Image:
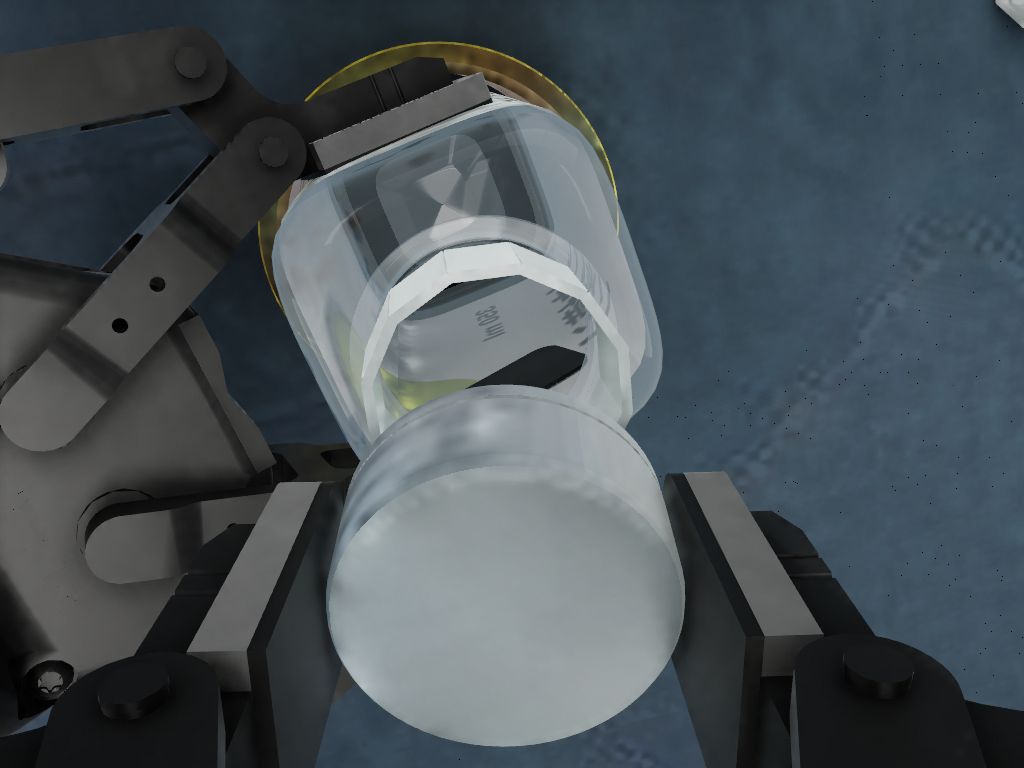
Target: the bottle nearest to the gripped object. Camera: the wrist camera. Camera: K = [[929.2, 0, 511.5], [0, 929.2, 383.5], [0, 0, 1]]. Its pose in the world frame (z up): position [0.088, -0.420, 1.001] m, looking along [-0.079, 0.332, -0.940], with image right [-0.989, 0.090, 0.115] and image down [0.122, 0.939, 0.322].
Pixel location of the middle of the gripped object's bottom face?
[504, 526]
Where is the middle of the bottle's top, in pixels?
[499, 398]
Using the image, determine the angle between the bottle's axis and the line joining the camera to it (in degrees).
21°
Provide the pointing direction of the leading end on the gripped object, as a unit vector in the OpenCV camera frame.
[-0.01, -0.43, 0.90]
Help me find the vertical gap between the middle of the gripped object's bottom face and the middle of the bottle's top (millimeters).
4.5 mm
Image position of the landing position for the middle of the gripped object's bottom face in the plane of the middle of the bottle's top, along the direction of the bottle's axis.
[500, 510]
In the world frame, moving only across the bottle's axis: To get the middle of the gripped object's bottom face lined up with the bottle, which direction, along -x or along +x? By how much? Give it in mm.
-x, 1.3 mm
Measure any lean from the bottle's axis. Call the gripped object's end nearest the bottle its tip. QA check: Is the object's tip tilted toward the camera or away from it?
The tip is tilted 5° toward the camera.
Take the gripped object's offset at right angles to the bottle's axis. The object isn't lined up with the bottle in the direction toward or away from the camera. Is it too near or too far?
Too far
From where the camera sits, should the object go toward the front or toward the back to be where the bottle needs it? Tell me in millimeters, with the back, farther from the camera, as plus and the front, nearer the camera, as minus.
-15.3 mm
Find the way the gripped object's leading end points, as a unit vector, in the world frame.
[-0.11, -0.11, -0.99]
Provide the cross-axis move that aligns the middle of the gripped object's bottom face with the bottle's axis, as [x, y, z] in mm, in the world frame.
[-1.3, -15.7, 0.0]
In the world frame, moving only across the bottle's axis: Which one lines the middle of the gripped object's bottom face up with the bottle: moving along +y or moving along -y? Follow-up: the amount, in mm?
-y, 15.7 mm
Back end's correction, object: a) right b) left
a
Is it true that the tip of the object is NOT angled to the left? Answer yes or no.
yes
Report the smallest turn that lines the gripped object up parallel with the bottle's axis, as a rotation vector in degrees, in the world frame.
[6, -6, 0]
